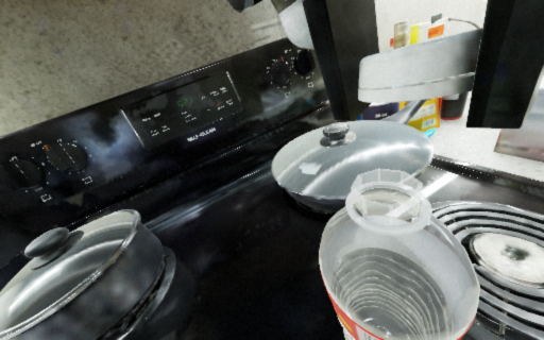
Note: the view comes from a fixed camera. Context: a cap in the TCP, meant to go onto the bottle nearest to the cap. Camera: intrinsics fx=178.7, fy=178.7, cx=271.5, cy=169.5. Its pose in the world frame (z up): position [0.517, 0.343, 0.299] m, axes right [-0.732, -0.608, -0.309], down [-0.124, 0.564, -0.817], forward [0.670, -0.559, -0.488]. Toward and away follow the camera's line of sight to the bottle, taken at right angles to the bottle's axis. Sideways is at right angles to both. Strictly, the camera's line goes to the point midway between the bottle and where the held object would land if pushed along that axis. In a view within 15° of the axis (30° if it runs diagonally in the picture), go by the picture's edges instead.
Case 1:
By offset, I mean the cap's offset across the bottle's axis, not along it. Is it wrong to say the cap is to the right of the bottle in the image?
No
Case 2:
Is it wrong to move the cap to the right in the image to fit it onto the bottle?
Yes
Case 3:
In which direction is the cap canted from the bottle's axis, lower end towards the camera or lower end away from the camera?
towards
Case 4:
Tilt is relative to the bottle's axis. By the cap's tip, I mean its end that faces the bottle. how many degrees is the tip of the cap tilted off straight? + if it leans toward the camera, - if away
+8°
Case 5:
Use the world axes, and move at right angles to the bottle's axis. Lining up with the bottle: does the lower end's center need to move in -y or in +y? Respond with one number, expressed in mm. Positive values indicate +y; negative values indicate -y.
4.9
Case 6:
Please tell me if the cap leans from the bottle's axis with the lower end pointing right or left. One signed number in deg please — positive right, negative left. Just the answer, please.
-2
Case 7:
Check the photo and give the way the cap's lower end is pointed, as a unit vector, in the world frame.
[0.02, 0.14, -0.99]
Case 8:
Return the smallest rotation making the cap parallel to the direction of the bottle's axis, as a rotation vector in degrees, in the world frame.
[-8, 1, 0]
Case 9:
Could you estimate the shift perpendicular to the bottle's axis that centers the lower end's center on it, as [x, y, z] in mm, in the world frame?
[6.2, 4.9, 0.0]
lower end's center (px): (414, 91)
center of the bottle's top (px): (384, 185)
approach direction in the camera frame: [0.31, 0.82, 0.49]
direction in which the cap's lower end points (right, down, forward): [0.21, 0.89, 0.41]
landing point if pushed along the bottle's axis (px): (407, 180)
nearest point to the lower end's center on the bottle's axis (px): (384, 100)
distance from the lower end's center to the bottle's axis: 7.9 mm
